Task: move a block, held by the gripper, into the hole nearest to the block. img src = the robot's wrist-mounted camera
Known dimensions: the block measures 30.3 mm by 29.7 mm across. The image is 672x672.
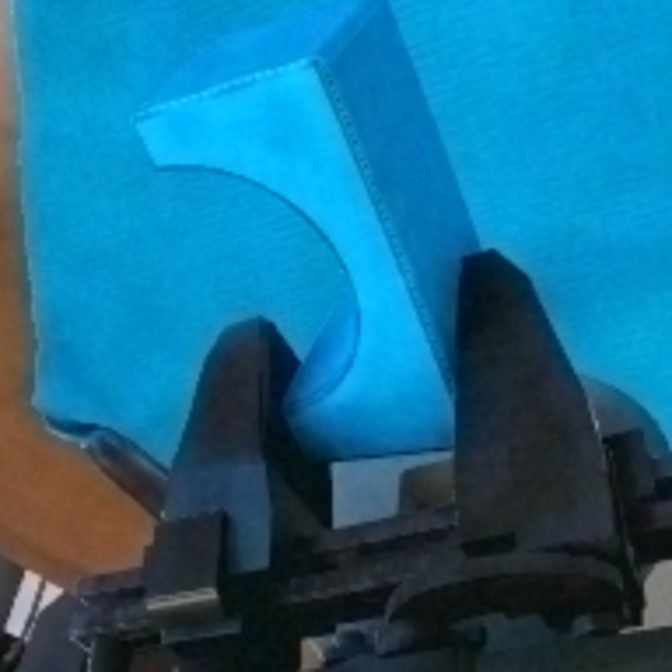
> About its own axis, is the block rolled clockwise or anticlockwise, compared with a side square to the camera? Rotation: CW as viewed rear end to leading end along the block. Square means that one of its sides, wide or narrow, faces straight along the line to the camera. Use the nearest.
clockwise
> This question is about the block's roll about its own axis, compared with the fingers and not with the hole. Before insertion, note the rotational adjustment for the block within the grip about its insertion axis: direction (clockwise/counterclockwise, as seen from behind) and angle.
Counterclockwise, 10.5°
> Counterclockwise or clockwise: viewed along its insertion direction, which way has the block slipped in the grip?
It has slipped clockwise in the grip.
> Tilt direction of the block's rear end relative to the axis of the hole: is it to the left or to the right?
right
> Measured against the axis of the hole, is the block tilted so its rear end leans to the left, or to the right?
right
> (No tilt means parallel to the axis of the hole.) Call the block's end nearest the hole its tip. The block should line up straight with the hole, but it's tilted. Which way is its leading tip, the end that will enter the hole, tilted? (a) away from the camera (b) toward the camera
b
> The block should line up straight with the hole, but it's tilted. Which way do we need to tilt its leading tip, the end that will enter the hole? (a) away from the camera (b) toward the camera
a
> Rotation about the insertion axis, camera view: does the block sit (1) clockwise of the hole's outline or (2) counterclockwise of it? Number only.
1
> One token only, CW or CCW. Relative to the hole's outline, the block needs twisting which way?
CCW
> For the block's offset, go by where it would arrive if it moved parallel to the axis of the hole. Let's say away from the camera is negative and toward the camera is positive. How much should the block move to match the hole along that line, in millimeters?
-2 mm
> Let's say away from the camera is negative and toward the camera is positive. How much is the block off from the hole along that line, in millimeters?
+2 mm
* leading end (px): [410, 398]
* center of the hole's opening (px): [472, 513]
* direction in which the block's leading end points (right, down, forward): [0.39, 0.79, 0.47]
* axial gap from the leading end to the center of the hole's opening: 31 mm
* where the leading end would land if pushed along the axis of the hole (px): [475, 521]
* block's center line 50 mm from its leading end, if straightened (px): [267, 140]
